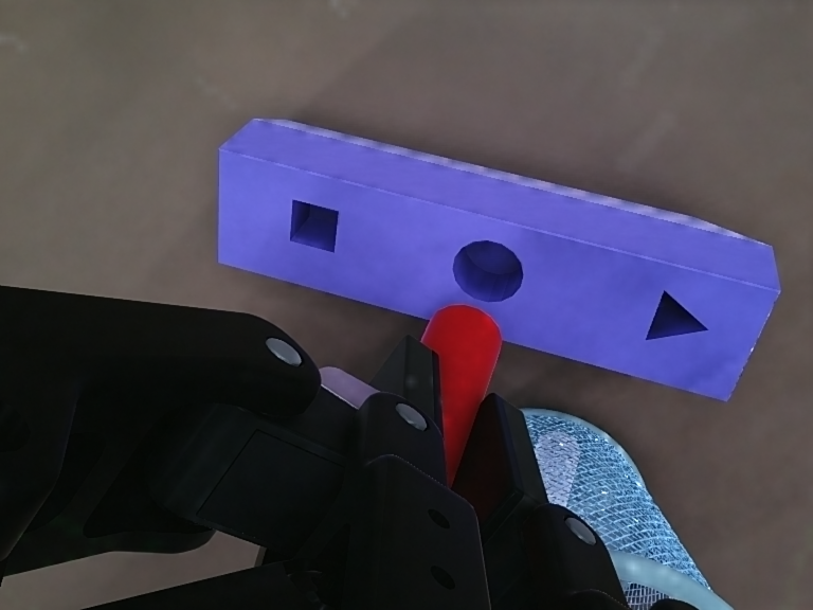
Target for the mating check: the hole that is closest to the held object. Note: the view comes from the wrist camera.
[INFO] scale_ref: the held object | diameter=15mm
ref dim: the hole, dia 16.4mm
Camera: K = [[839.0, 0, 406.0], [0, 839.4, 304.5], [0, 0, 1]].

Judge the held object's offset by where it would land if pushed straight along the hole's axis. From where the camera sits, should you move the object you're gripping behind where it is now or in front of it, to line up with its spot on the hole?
Behind
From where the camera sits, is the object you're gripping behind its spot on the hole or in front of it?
In front
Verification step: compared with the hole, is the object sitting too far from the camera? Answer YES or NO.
NO
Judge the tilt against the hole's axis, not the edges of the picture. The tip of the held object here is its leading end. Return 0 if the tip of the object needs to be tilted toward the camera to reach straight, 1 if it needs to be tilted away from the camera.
1
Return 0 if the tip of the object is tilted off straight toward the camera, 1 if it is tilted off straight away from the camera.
0
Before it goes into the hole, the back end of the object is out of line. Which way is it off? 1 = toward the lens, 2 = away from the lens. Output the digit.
2
